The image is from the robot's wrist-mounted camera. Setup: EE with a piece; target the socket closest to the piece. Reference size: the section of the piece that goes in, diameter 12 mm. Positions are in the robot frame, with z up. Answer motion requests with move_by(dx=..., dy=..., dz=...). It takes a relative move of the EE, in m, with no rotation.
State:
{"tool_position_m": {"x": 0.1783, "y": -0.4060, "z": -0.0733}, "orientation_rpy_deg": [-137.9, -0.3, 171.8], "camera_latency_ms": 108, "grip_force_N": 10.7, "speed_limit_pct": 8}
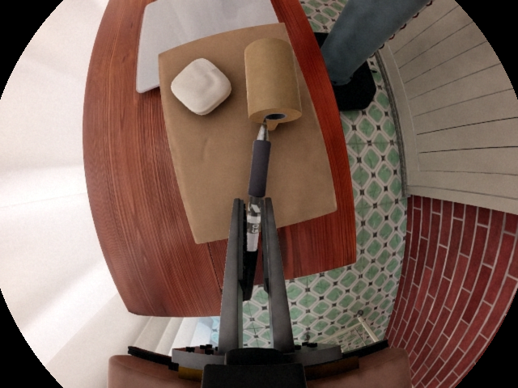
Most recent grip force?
10.7 N
